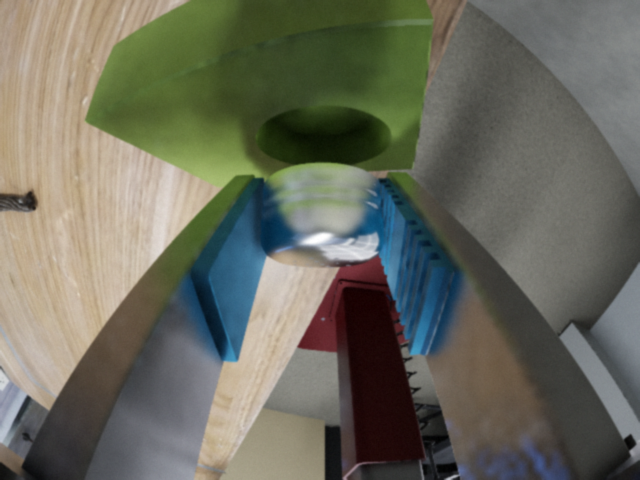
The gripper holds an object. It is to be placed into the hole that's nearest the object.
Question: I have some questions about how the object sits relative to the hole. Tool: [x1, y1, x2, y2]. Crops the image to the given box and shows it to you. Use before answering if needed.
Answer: [240, 60, 480, 300]
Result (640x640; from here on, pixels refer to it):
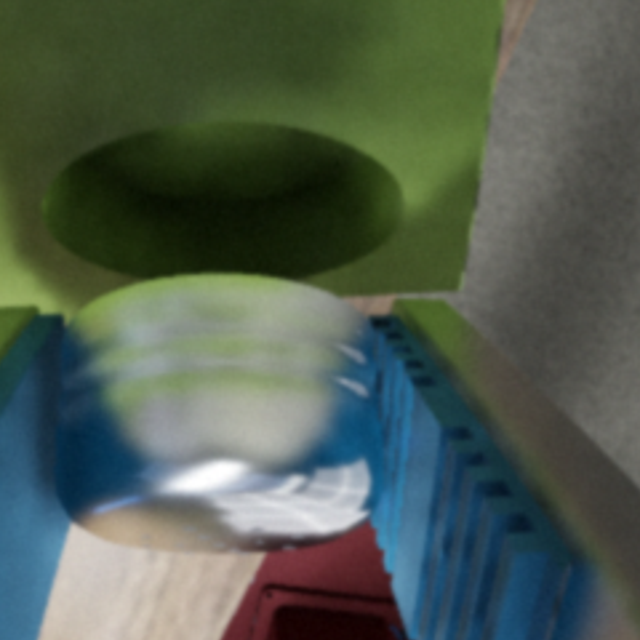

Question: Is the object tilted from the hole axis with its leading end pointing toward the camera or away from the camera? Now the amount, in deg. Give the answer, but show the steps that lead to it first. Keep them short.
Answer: If it were straight, the object would be seen about 73° from end-on
It's seen about 66° from end-on
Its tail end leans 73 - 66 = 7° toward the camera, so its leading end points away from the camera
Answer: Away, 7°

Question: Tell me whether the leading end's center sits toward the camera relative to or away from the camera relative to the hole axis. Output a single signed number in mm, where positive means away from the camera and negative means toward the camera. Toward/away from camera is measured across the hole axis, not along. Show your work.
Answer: Leading end at [219, 349], hole at [223, 220]
Gap along the axis ≈ 12.7 mm
Pushed straight in, it lands at [218, 242]
Its miss has a component of 22.0 px away from the camera
Scale that way ≈ 3.89 px/mm
Offset = 22.0 / 3.89 = 5.7 mm
Answer: 5.7

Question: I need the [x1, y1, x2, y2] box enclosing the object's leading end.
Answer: [62, 273, 375, 402]

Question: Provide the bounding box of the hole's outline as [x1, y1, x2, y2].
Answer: [41, 121, 404, 285]

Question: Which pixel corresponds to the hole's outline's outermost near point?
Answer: [223, 121]

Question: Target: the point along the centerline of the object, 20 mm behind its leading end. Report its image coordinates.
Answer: [219, 533]

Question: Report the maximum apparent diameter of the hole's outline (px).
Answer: 363 px

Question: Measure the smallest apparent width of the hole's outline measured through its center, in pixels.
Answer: 164 px

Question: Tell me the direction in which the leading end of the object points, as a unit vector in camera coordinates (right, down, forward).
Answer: [0.00, -0.97, 0.24]

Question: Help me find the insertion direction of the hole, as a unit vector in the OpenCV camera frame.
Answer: [-0.01, -0.99, 0.12]

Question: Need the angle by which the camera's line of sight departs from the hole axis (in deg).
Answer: 64°
